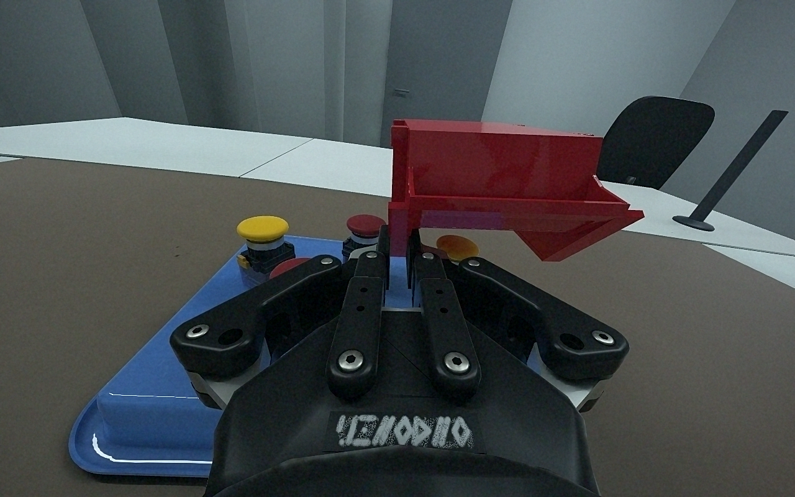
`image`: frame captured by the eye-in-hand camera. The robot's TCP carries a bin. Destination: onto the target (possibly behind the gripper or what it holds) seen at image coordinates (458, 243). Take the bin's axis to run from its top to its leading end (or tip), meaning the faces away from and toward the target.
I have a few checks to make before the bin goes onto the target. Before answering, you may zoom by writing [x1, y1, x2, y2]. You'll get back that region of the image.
[360, 110, 580, 330]
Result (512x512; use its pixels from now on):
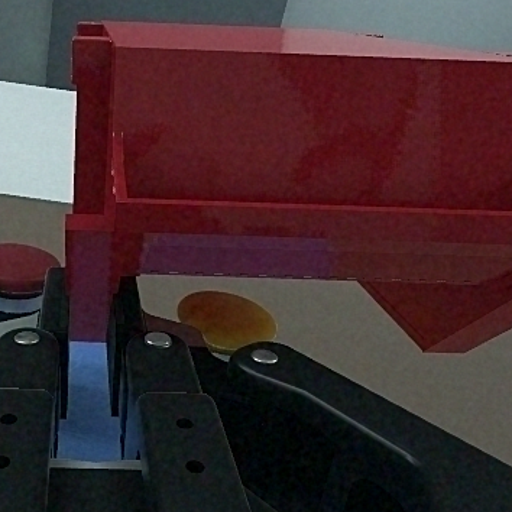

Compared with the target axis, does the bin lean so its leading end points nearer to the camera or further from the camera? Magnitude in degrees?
0°

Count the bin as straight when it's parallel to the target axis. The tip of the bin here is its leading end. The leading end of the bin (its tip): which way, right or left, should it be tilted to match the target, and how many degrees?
Left, 6°

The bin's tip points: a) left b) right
b
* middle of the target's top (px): [228, 310]
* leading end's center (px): [218, 253]
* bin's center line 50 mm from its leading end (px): [238, 115]
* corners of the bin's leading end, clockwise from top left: [74, 193], [303, 201], [466, 355], [66, 343]
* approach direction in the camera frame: [-0.13, 0.85, 0.51]
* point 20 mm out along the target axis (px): [241, 264]
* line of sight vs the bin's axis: 69°
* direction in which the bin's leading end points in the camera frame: [-0.04, 0.88, 0.48]
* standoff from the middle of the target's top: 22.5 mm
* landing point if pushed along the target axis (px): [204, 304]
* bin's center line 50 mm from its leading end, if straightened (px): [253, 118]
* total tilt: 6°
